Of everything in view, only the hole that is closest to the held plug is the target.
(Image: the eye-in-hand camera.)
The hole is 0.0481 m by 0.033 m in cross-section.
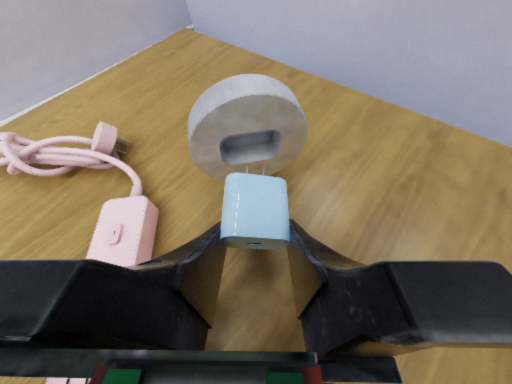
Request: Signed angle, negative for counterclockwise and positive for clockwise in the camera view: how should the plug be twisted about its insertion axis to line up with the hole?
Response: -10.2°
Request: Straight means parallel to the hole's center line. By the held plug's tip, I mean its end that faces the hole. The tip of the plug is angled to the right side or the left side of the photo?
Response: It is angled to the right side.
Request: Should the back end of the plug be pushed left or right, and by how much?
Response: Right, 13.3°
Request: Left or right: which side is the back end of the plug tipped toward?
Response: Left
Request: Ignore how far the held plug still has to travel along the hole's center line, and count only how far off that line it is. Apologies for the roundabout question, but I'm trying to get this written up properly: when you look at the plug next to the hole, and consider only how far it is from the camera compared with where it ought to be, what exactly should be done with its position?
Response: Move it closer to the camera
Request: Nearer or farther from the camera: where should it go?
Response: nearer
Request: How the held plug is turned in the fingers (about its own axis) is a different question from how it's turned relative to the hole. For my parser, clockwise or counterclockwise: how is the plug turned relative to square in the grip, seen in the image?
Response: clockwise
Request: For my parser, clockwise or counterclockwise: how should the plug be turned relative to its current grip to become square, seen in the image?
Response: counterclockwise
